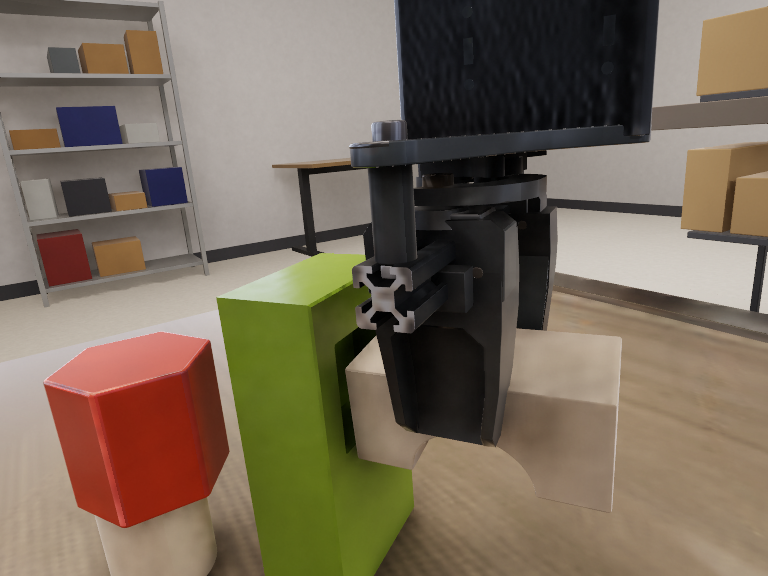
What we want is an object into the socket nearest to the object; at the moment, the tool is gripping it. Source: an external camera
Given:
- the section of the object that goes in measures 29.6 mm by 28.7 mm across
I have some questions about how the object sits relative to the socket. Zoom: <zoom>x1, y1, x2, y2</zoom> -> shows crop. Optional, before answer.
<zoom>200, 156, 620, 576</zoom>
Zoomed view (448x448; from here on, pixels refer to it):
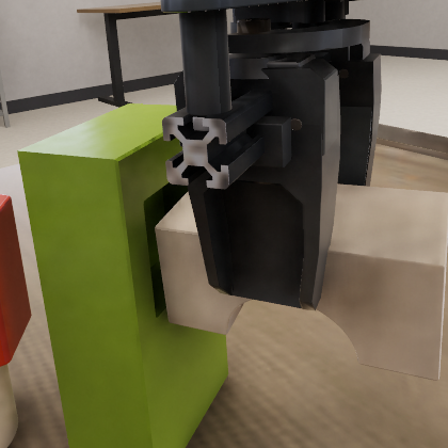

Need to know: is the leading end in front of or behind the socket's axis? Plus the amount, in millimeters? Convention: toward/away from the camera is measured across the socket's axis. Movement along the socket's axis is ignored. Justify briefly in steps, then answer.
Leading end at [185, 244], socket at [180, 233]
Gap along the axis ≈ 0.9 mm
Pushed straight in, it lands at [182, 243]
Its miss has a component of 3.6 px away from the viewer
Scale that way ≈ 1.66 px/mm
Offset = 3.6 / 1.66 = 2.2 mm
Answer: Behind, 2.2 mm

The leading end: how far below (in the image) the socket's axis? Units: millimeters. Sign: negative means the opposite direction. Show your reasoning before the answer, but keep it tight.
Leading end at [185, 244], socket at [180, 233]
Gap along the axis ≈ 0.9 mm
Pushed straight in, it lands at [182, 243]
Its miss has a component of 10.0 px toward the bottom of the picture
Scale that way ≈ 3.82 px/mm
Offset = 10.0 / 3.82 = 2.6 mm
Answer: 2.6

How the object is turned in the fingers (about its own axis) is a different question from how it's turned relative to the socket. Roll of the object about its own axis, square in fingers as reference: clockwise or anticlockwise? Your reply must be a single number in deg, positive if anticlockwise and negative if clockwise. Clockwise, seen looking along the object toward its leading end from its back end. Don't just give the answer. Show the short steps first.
Across its leading end, its midline runs from [178, 196] to [192, 288]
Square in the fingers, that would run from [181, 193] to [189, 291]
So it's rolled about 7° anticlockwise
Answer: 7

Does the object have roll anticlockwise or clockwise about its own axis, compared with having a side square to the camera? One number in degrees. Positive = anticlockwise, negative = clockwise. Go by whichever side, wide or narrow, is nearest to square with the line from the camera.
36

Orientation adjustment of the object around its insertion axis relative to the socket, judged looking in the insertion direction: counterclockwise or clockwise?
clockwise

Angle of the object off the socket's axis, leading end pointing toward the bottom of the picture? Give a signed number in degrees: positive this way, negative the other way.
1

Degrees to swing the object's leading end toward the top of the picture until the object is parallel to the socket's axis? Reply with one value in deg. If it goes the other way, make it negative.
1

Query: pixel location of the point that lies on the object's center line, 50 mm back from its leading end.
[382, 273]

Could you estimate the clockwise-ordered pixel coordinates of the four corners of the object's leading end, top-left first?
[201, 171], [213, 258], [167, 323], [150, 226]

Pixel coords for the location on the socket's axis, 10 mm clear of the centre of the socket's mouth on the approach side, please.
[215, 238]

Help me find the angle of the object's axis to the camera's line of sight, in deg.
65°

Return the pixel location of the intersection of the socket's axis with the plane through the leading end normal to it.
[183, 233]

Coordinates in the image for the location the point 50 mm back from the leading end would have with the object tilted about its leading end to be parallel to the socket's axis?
[381, 275]
